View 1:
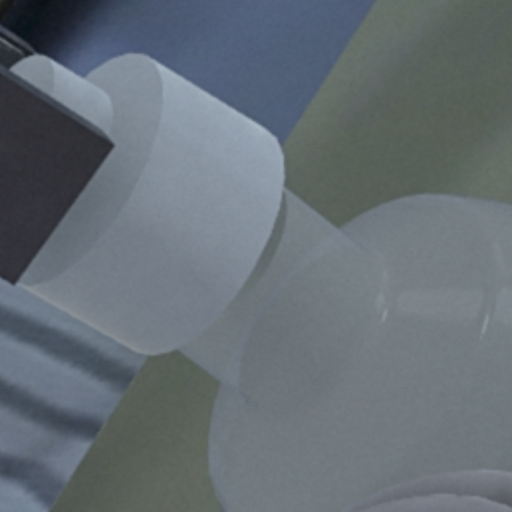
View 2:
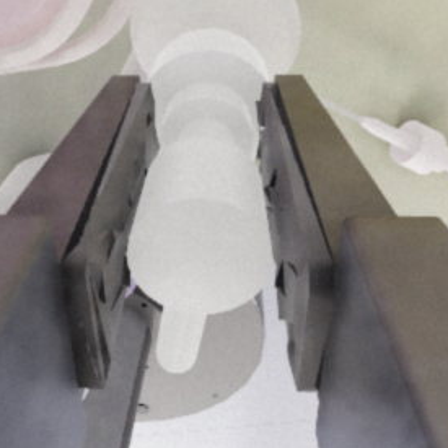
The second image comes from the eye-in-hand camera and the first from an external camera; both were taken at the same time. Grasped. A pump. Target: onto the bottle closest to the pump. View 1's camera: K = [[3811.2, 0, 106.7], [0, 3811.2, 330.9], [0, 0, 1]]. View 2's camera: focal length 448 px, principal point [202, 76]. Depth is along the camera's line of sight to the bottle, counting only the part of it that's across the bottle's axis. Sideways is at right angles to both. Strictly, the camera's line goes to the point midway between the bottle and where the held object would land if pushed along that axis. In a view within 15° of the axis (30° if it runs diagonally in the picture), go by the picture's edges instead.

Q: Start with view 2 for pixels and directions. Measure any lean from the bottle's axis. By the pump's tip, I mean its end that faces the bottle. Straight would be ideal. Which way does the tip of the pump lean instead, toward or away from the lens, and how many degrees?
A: Away from the lens, 4°

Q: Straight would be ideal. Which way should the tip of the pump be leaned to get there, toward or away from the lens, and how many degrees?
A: Toward the lens, 4°
